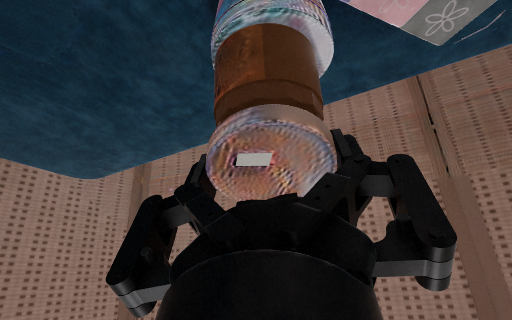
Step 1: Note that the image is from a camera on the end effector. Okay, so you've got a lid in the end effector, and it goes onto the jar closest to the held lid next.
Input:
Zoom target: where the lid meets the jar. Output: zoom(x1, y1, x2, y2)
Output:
zoom(150, 40, 350, 240)
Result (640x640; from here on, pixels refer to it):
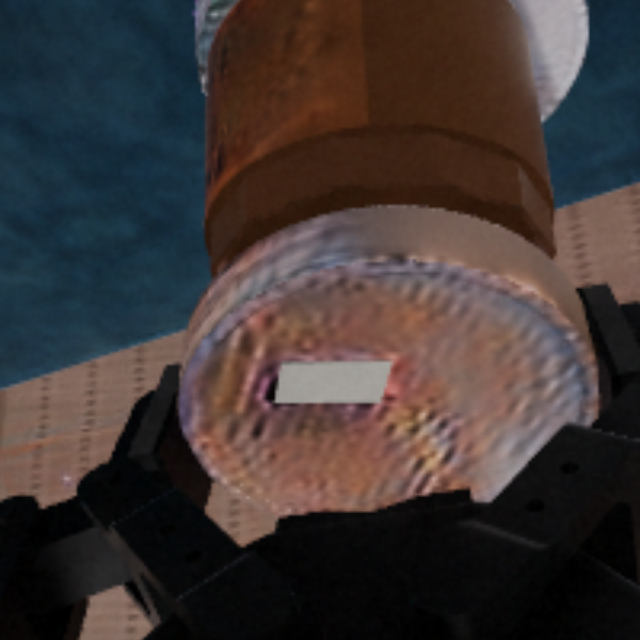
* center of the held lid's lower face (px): [385, 367]
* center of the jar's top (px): [381, 284]
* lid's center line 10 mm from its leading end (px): [387, 403]
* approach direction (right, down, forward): [-0.04, -0.91, 0.41]
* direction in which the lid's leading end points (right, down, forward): [-0.01, -0.74, 0.67]
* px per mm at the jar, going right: 4.5
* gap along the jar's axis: 23 mm
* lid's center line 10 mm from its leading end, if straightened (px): [388, 411]
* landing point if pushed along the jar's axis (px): [379, 274]

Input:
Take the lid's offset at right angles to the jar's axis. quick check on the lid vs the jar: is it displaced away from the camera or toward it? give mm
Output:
toward the camera, 4 mm

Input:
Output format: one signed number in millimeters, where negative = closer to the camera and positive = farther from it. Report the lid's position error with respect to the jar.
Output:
-4

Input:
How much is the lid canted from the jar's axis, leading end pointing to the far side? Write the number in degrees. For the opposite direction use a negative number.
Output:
18
